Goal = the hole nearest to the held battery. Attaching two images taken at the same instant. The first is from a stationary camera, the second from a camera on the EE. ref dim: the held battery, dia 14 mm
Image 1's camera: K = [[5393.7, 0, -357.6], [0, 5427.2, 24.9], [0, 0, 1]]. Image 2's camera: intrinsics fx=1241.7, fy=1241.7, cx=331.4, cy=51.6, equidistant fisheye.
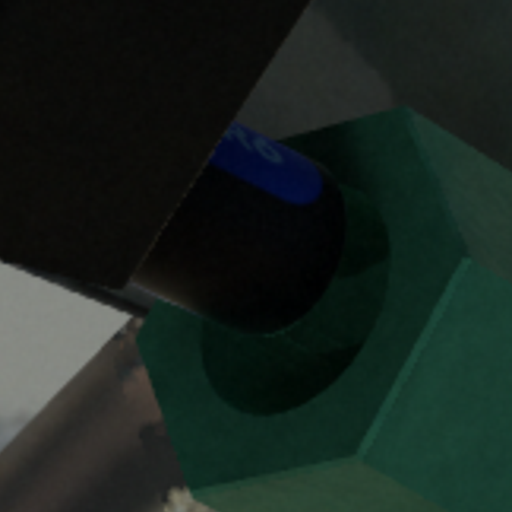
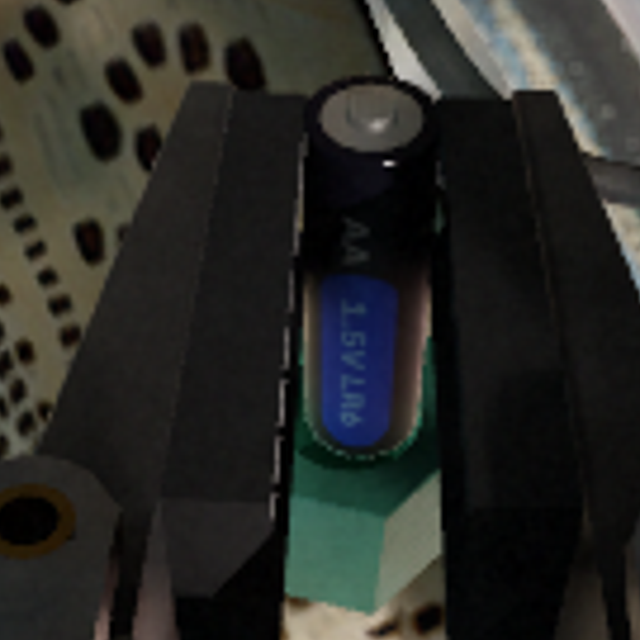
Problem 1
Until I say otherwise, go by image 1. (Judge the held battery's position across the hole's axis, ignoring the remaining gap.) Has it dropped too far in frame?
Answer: No
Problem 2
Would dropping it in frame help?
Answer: Yes
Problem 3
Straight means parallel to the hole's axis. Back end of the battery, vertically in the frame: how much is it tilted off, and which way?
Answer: 4°, down
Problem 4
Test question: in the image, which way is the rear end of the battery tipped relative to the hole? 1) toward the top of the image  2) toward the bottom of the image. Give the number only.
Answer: 2
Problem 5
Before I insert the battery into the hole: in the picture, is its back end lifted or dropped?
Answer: Dropped
